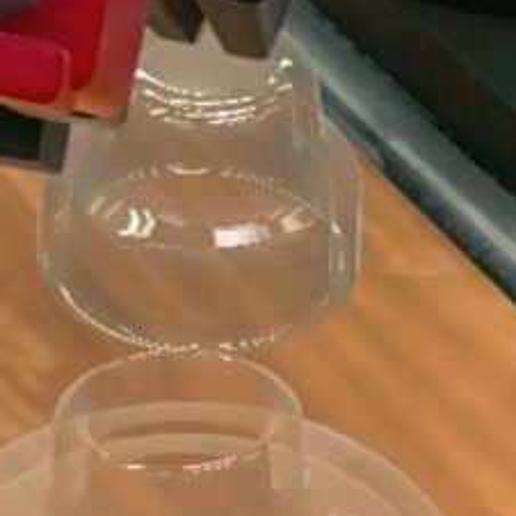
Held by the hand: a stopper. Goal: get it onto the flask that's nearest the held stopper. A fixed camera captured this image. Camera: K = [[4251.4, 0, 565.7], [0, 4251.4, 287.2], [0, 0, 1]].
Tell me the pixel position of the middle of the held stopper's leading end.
[198, 260]
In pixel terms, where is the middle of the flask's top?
[177, 407]
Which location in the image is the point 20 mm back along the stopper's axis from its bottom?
[205, 126]
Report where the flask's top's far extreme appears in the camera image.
[176, 342]
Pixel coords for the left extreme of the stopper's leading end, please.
[35, 256]
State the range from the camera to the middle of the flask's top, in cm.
52.6 cm
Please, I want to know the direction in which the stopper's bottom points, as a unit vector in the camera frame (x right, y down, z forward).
[-0.09, 0.79, 0.61]
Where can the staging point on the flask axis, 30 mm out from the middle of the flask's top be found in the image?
[173, 198]
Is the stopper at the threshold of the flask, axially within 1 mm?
no
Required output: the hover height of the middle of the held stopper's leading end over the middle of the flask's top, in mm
20.9
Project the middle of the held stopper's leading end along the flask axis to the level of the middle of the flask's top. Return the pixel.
[200, 404]
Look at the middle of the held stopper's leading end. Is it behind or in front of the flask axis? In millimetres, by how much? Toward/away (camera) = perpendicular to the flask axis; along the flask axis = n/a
0.6 mm behind
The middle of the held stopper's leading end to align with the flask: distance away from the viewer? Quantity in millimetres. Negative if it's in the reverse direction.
-0.6
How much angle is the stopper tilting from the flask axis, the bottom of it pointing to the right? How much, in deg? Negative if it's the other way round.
-3
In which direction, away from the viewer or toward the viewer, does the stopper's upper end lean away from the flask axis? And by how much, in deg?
6° toward
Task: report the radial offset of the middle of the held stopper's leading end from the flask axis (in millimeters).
2.9
